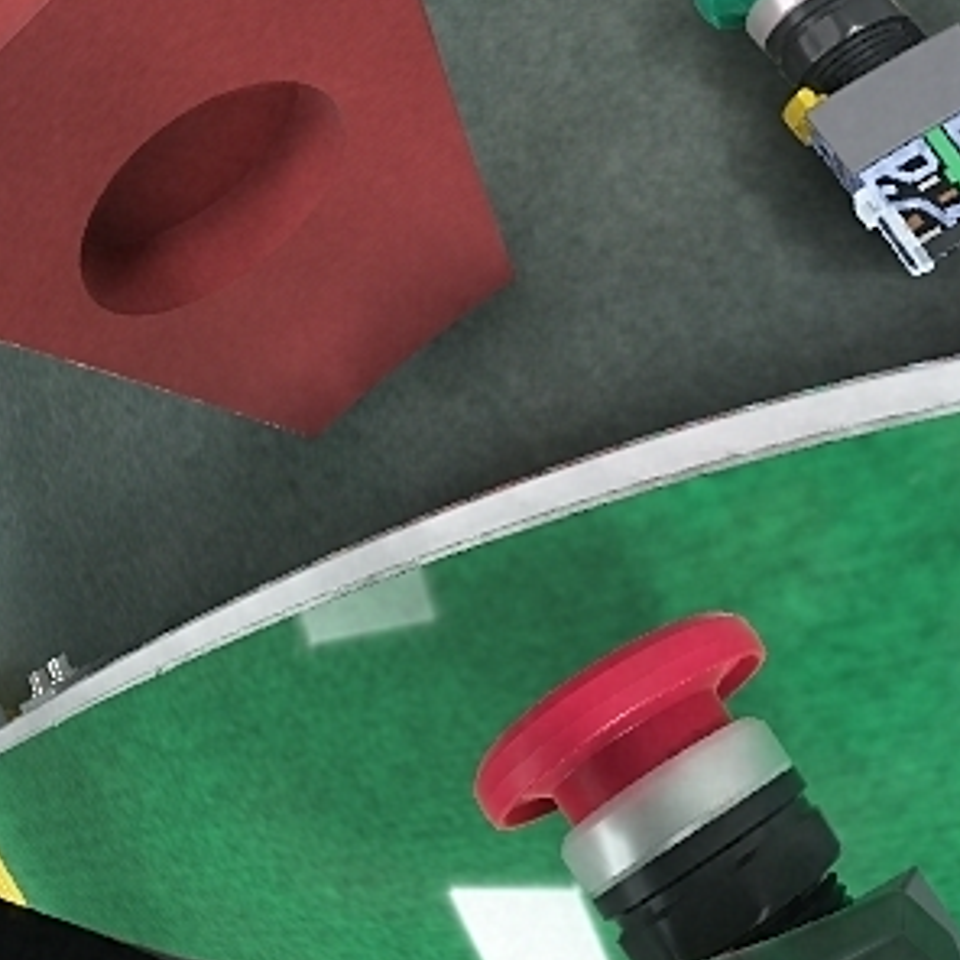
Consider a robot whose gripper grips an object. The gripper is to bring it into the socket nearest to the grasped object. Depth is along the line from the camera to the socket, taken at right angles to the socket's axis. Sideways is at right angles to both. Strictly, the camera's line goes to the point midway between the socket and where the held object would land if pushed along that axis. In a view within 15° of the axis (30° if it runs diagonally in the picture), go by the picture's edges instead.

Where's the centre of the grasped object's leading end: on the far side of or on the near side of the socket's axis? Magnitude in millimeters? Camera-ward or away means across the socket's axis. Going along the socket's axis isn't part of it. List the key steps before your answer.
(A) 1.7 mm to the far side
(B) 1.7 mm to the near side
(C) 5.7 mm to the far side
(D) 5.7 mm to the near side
Leading end at (598, 689), socket at (216, 205)
Gap along the axis ≈ 83.7 mm
Pushed straight in, it lands at (241, 195)
Its miss has a component of 6.9 px to the far side
Scale that way ≈ 4.04 px/mm
Offset = 6.9 / 4.04 = 1.7 mm
Answer: A

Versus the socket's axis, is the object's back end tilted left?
Yes

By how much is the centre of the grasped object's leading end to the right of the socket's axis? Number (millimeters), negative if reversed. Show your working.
Leading end at (598, 689), socket at (216, 205)
Gap along the axis ≈ 83.7 mm
Pushed straight in, it lands at (241, 195)
Its miss has a component of 26.0 px right
Scale that way ≈ 7.71 px/mm
Offset = 26.0 / 7.71 = 3.4 mm
Answer: 3.4

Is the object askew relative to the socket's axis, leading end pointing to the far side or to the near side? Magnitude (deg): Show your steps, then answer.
If it were straight, the object would be seen about 97° from end-on
It's seen about 77° from end-on
Its back end leans 97 - 77 = 20° to the near side, so its leading end points to the far side
Answer: Far side, 20°
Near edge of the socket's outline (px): (164, 125)
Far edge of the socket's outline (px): (256, 264)
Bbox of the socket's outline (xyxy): [80, 81, 346, 315]
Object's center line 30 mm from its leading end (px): (736, 897)
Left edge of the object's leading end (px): (479, 768)
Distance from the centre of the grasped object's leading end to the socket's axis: 3.8 mm
